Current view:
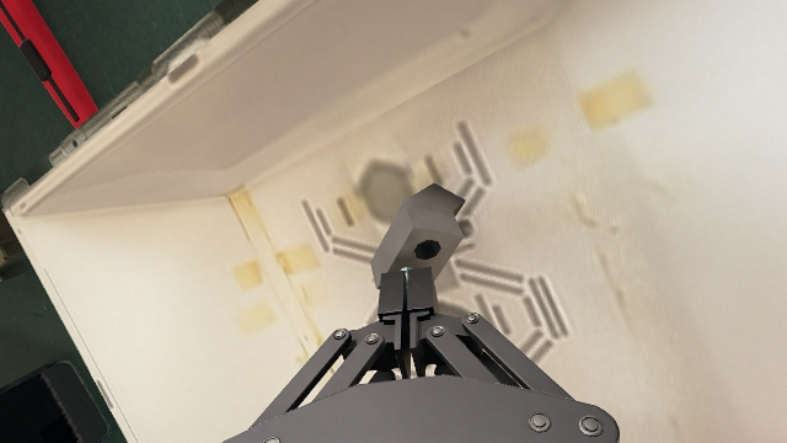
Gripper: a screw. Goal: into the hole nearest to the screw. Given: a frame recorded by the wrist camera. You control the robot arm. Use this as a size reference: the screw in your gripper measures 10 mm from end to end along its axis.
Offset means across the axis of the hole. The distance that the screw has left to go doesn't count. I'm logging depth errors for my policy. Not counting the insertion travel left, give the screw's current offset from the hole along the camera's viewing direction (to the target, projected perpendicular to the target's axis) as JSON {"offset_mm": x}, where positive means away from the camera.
{"offset_mm": 4.2}
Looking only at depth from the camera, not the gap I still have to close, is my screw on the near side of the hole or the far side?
It's on the far side.
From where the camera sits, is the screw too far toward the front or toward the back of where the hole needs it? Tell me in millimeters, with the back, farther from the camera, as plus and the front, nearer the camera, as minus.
+4.2 mm
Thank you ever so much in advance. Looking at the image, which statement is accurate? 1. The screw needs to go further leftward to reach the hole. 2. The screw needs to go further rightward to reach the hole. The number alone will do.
2
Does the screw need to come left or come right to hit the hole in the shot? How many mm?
Right, 9.0 mm
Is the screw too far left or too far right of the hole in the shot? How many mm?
Left, 9.0 mm
